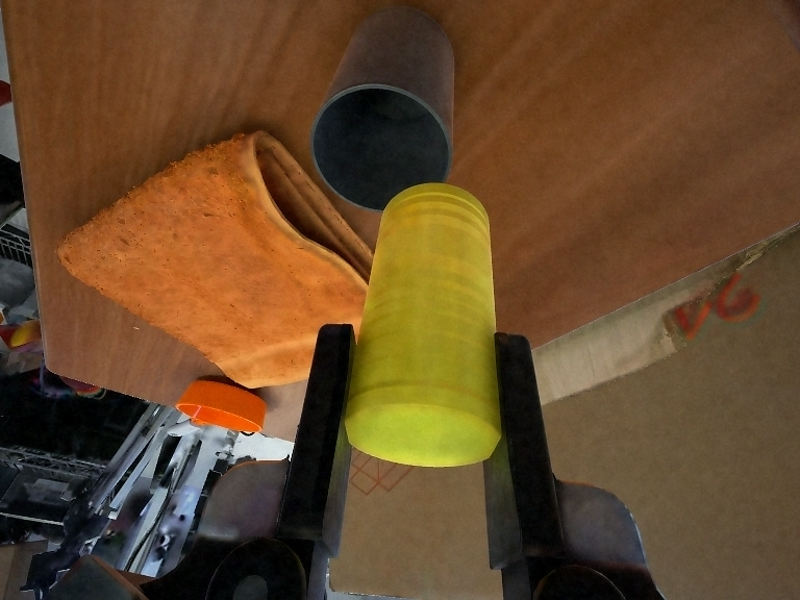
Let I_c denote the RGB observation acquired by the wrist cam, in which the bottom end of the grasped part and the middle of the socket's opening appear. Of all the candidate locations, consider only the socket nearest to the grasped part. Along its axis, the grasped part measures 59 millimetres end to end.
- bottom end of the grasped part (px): [434, 228]
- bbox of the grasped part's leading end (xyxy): [381, 182, 488, 265]
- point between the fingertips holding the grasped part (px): [422, 351]
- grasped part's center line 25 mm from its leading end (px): [429, 297]
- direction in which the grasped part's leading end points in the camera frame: [0.10, -0.77, 0.63]
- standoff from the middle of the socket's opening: 25.4 mm
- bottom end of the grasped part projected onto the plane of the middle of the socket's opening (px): [438, 173]

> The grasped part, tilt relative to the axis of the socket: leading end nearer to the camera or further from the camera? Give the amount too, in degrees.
1.8° further

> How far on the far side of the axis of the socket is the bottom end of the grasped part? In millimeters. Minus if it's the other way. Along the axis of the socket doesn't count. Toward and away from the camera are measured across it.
+2.4

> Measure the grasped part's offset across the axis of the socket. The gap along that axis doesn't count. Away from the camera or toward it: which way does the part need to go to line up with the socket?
toward
